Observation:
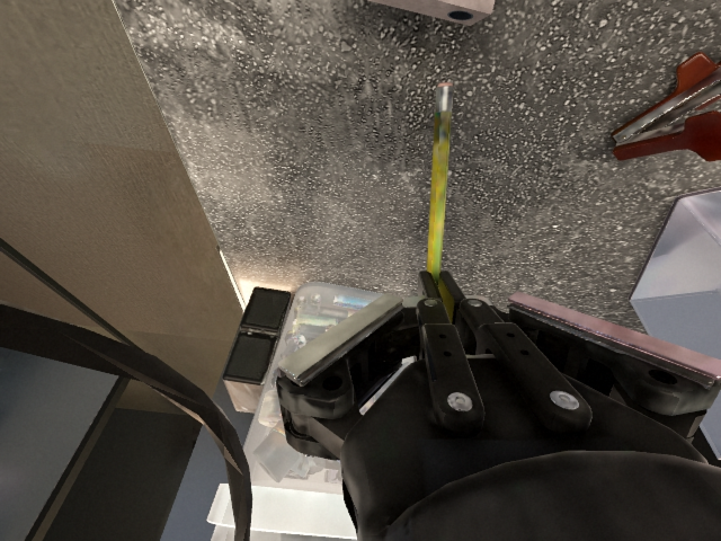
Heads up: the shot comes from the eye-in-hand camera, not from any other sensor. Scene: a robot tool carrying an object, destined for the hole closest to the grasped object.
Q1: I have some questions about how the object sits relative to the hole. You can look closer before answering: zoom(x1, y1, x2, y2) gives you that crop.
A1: zoom(360, 0, 550, 190)
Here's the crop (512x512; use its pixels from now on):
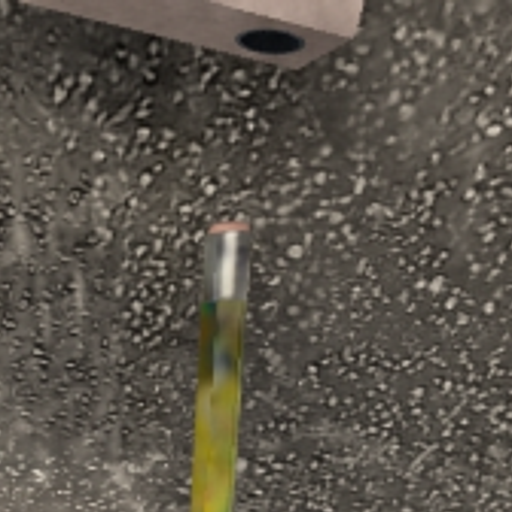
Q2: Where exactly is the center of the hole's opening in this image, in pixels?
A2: (270, 42)
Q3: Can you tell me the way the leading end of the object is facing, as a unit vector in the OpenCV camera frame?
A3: [-0.04, -0.92, -0.38]
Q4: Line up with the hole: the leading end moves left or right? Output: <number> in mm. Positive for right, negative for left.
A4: 0.4
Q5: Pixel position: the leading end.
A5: (226, 224)
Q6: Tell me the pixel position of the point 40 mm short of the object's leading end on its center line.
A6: (211, 476)
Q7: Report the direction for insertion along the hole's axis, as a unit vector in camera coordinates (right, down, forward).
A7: [0.14, -0.90, -0.42]
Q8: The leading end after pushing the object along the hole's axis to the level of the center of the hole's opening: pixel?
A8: (264, 52)
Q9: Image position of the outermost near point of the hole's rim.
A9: (272, 30)
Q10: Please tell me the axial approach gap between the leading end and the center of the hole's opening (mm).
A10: 22.7 mm
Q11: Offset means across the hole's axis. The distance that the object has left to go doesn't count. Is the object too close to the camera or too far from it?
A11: Too far
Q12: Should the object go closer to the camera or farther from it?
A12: Closer
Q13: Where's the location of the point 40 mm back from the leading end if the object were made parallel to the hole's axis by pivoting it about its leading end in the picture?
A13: (171, 473)
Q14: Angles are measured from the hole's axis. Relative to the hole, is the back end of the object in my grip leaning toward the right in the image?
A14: Yes
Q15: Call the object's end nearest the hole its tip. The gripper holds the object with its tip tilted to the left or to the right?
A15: The tip is tilted to the left.
